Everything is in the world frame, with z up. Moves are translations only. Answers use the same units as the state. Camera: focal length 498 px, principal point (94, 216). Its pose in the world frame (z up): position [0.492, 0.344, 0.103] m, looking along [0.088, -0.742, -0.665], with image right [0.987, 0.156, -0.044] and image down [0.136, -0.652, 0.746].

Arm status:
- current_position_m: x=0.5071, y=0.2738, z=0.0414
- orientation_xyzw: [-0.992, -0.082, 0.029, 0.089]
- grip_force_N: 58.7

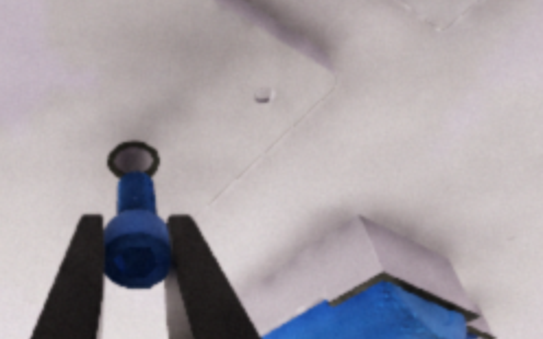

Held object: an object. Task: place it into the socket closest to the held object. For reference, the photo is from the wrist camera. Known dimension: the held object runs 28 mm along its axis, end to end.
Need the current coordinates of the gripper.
x=0.5071, y=0.2738, z=0.0414
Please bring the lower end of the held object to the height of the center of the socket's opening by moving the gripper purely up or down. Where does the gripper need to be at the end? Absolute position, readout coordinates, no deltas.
x=0.5071, y=0.2738, z=0.0334
